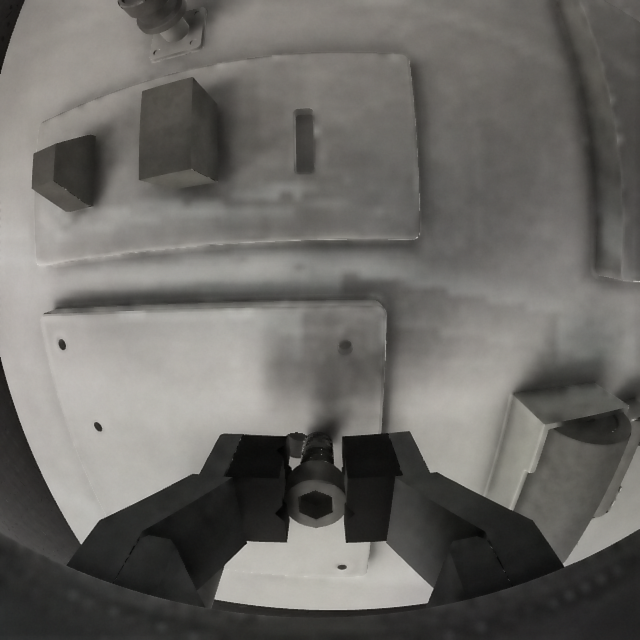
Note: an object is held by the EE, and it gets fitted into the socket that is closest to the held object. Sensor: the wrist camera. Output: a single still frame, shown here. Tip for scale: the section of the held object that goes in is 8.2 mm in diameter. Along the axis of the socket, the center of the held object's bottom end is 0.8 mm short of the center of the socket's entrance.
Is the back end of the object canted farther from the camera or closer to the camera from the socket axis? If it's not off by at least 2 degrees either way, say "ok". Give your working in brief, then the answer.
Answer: If it were straight, the object would be seen about 35° from end-on
It's seen about 27° from end-on
Its back end leans 35 - 27 = 8° closer to the camera, so its leading end points farther from the camera
Answer: closer
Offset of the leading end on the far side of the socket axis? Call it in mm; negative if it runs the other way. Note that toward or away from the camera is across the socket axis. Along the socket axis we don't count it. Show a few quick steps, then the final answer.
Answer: Leading end at (317, 443), socket at (297, 445)
Gap along the axis ≈ 0.8 mm
Pushed straight in, it lands at (318, 442)
Its miss has a component of 6.0 px closer to the camera
Scale that way ≈ 2.86 px/mm
Offset = 6.0 / 2.86 = 2.1 mm
Answer: -2.1
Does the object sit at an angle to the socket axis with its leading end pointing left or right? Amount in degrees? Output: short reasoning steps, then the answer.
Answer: Leading end at (317, 443)
20 mm back along its center line: (316, 483)
If it were straight, that would be at (314, 493)
The difference has a component of 0.8 px right
At about 4.5 px/mm, that's 0.8 / 4.5 = 0.2 mm
Its back end leans asin(0.2 / 20) = 1° that way, so its leading end points left
Answer: left, 1 degree
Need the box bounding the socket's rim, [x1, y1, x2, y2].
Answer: [281, 432, 313, 458]
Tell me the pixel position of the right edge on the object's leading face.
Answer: (332, 445)
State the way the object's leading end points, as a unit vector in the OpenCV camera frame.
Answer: [0.01, -0.09, 1.00]
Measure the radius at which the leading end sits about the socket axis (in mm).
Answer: 5.9 mm
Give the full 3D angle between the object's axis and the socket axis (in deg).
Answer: 9 degrees
